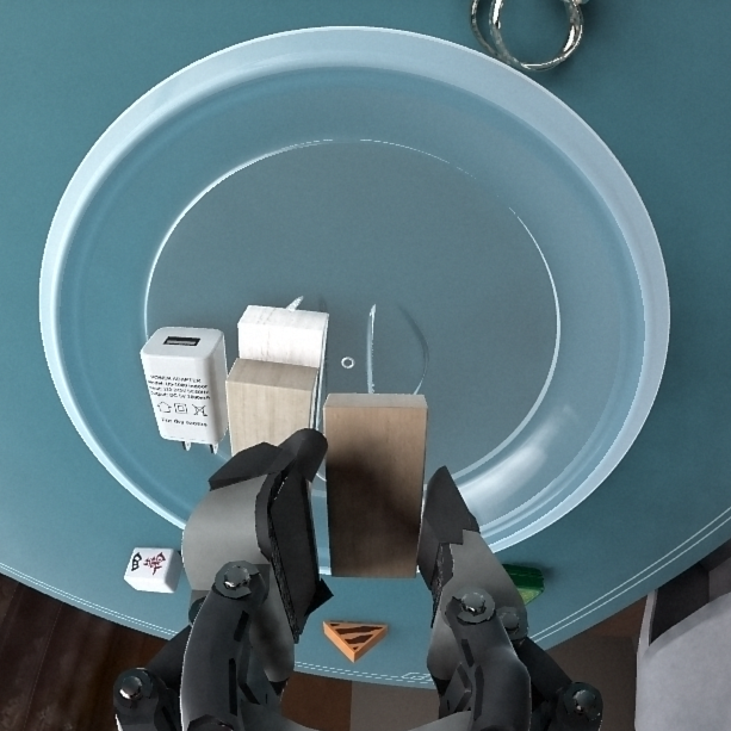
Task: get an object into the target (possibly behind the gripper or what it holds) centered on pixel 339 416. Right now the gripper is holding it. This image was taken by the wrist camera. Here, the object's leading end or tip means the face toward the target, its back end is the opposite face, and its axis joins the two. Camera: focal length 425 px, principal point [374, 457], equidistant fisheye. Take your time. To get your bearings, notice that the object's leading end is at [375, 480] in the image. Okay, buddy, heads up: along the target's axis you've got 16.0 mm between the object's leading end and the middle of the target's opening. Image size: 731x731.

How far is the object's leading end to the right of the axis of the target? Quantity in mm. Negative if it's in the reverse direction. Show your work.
Leading end at [375, 480], target at [339, 416]
Gap along the axis ≈ 16.0 mm
Pushed straight in, it lands at [376, 446]
Its miss has a component of 39.2 px to the right
Scale that way ≈ 2.9 px/mm
Offset = 39.2 / 2.9 = 13.5 mm
=> 13.5

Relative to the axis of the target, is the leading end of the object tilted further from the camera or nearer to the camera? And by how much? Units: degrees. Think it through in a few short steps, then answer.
If it were straight, the object would be seen about 49° from end-on
It's seen about 27° from end-on
Its back end leans 49 - 27 = 22° nearer to the camera, so its leading end points further from the camera
=> 22° further

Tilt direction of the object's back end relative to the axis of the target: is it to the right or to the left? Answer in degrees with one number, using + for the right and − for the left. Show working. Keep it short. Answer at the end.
Leading end at [375, 480]
10 mm back along its center line: [374, 495]
If it were straight, that would be at [374, 505]
The difference has a component of 0.8 px to the left
At about 3.2 px/mm, that's 0.8 / 3.2 = 0.2 mm
Its back end leans asin(0.2 / 10) = 1° that way, so its leading end points to the right
=> -1

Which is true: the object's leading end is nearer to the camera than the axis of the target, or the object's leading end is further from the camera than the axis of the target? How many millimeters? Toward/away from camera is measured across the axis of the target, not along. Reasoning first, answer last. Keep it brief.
Leading end at [375, 480], target at [339, 416]
Gap along the axis ≈ 16.0 mm
Pushed straight in, it lands at [376, 446]
Its miss has a component of 27.5 px further from the camera
Scale that way ≈ 2.13 px/mm
Offset = 27.5 / 2.13 = 12.9 mm
=> 12.9 mm further

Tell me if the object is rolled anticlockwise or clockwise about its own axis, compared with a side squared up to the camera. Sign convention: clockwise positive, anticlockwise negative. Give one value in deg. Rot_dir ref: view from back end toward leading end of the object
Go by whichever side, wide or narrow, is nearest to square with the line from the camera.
-1

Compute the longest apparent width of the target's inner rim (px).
590

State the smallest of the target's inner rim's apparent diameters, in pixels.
503

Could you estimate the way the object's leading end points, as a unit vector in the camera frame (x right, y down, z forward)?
[0.02, -0.41, 0.91]

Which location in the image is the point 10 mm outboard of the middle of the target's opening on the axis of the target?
[336, 436]
